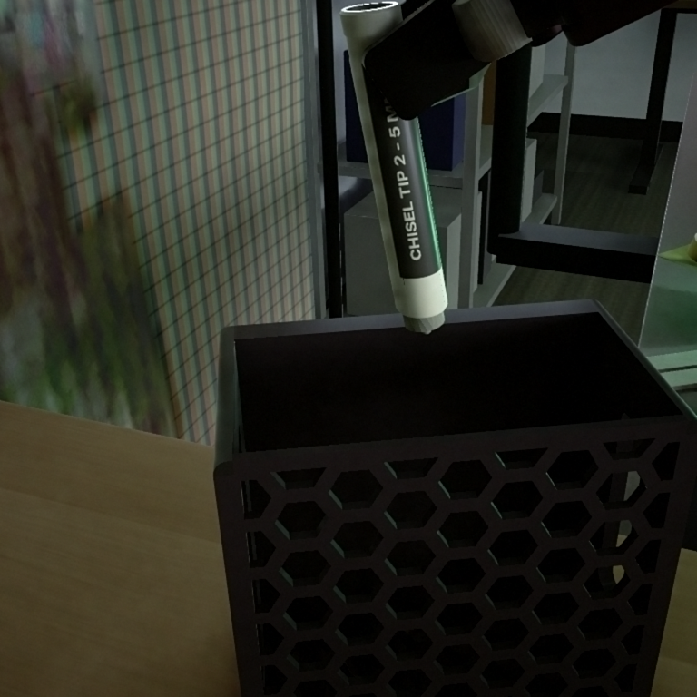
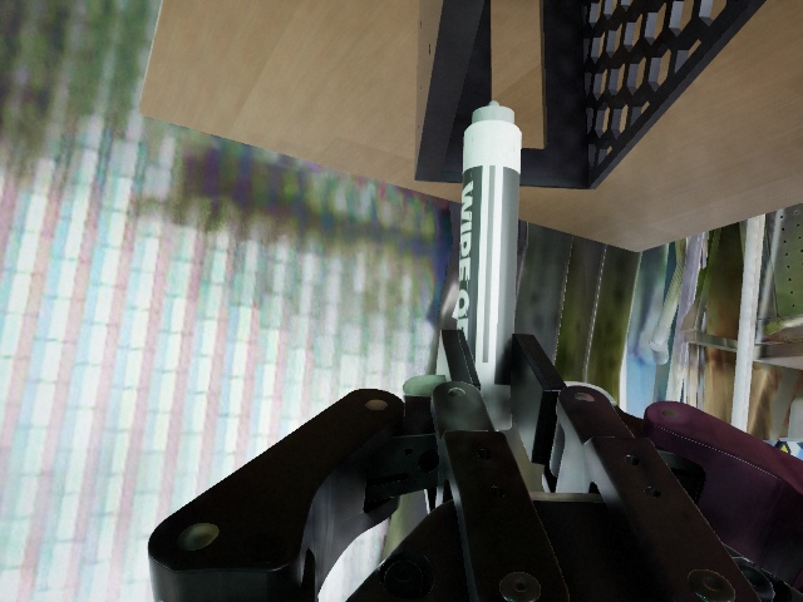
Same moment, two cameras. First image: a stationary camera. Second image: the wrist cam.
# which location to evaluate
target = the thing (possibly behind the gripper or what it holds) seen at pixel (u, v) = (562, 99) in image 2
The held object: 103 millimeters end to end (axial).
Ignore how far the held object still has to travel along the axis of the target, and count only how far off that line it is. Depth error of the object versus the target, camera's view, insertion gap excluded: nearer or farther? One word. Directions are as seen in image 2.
nearer
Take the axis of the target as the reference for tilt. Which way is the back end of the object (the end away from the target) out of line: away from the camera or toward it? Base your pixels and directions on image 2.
Away from the camera
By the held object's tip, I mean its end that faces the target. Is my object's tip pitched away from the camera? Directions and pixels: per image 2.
No.
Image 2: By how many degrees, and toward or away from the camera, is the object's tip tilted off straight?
9 degrees, toward the camera.
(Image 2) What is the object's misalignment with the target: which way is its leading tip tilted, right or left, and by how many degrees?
Right, 3 degrees
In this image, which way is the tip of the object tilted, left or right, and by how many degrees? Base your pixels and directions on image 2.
Right, 3 degrees
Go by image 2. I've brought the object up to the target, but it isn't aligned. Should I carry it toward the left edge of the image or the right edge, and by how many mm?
The right edge, 21.2 mm
